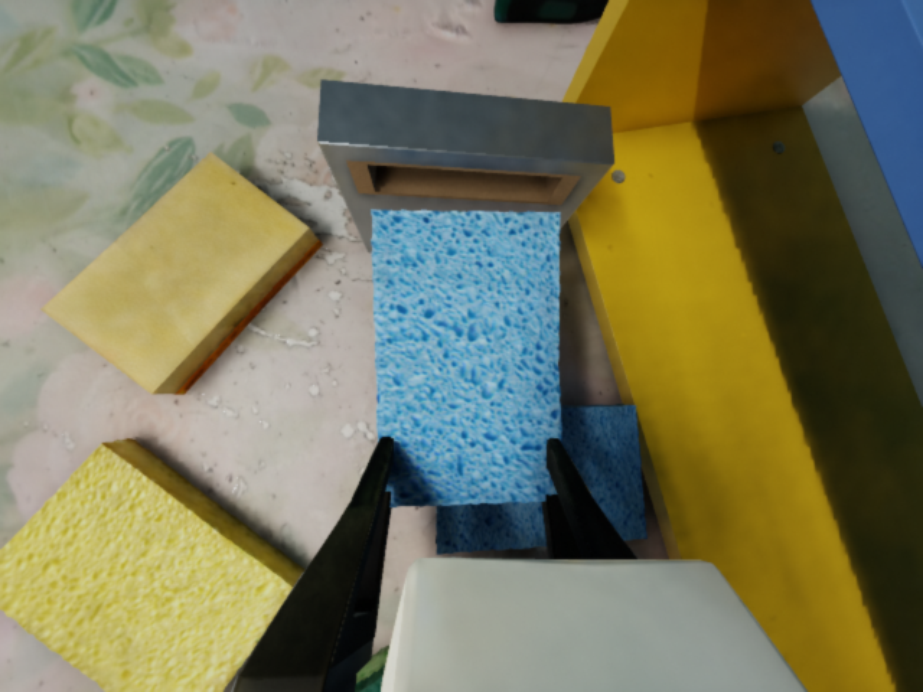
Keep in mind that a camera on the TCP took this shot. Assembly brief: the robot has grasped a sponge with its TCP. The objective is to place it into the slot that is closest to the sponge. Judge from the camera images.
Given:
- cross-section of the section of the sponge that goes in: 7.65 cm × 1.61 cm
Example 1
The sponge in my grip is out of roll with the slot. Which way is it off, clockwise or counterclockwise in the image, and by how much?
Counterclockwise, by 4°.
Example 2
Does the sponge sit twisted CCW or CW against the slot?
It sits twisted 4° CCW.
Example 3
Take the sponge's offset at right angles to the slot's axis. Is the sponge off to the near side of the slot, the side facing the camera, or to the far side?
far
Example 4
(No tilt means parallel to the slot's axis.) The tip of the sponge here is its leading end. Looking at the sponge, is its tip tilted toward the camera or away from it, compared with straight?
toward
